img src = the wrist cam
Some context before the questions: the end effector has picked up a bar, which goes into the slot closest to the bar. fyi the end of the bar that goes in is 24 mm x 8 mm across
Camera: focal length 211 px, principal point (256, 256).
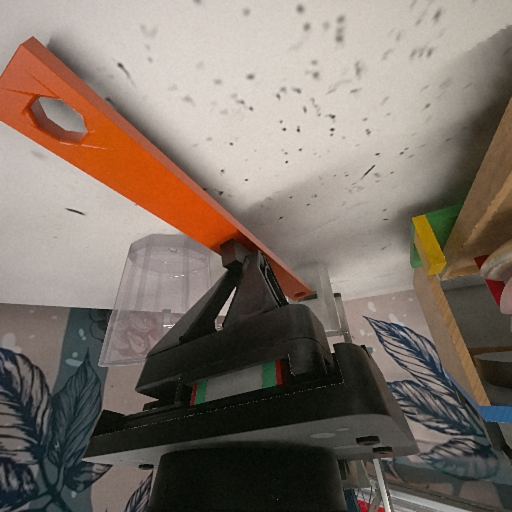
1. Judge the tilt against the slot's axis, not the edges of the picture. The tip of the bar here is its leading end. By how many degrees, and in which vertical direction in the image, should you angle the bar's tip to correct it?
9° up

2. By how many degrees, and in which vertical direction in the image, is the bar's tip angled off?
9° down

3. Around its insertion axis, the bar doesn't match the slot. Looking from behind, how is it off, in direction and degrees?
Counter-clockwise by 12°

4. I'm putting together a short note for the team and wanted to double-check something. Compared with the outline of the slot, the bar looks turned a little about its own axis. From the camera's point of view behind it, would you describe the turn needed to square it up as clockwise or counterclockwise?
Clockwise

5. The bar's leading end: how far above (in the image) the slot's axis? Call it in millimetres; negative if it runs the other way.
1.4

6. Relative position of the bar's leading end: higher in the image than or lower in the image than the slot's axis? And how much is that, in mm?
Higher, 1.4 mm

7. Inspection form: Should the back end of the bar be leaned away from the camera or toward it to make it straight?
The back end should be leaned 6° away from the camera.
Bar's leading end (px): (302, 294)
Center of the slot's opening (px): (307, 296)
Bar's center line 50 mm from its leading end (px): (285, 281)
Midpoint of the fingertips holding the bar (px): (251, 263)
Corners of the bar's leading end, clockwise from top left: (292, 294), (311, 287), (313, 293), (294, 301)
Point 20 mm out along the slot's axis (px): (299, 294)
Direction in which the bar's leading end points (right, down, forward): [0.50, 0.39, 0.77]

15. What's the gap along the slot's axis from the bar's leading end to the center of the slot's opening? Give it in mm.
Hard to tell at this size: roughly 6 to 33 mm. A closer look would help.
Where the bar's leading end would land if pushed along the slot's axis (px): (306, 295)
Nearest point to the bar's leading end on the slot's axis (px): (303, 295)
